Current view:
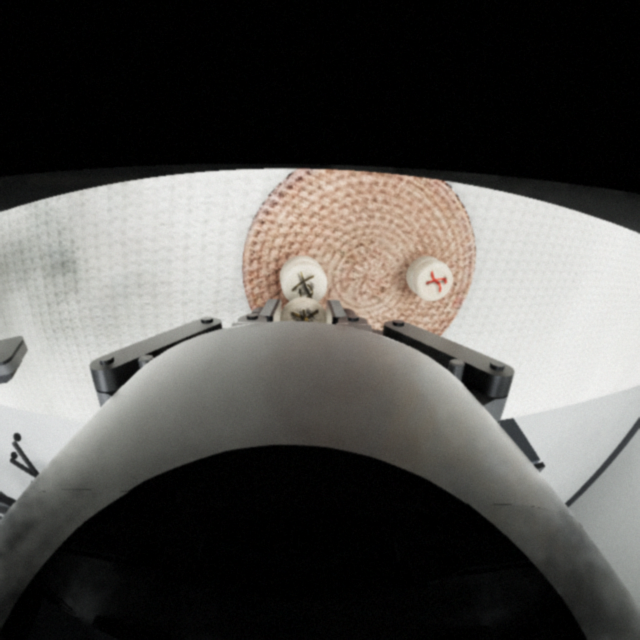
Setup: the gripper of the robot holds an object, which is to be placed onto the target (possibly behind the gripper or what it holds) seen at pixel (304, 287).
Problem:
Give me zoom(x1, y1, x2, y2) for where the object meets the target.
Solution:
zoom(240, 220, 400, 380)
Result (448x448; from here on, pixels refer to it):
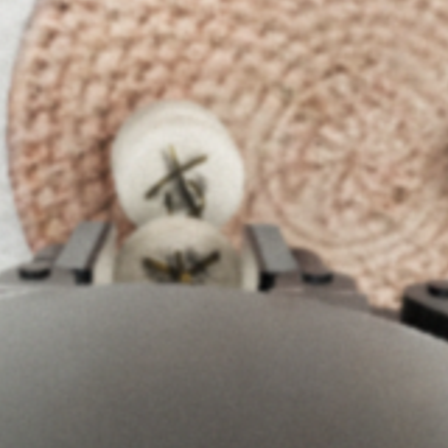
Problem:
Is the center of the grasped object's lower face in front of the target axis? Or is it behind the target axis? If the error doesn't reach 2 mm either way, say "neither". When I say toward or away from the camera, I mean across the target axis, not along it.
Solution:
behind
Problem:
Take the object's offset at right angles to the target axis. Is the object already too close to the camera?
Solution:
No
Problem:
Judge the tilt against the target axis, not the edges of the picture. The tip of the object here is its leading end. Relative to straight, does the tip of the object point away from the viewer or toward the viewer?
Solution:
away
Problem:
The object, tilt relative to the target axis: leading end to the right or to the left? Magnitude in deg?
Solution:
right, 2°
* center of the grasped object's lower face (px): (177, 277)
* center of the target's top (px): (181, 187)
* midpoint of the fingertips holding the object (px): (177, 282)
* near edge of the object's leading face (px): (170, 215)
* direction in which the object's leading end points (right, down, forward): [-0.04, -0.29, 0.96]
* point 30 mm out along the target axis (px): (191, 260)
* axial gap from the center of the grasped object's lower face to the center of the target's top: 0.008 m
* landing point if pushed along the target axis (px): (175, 257)
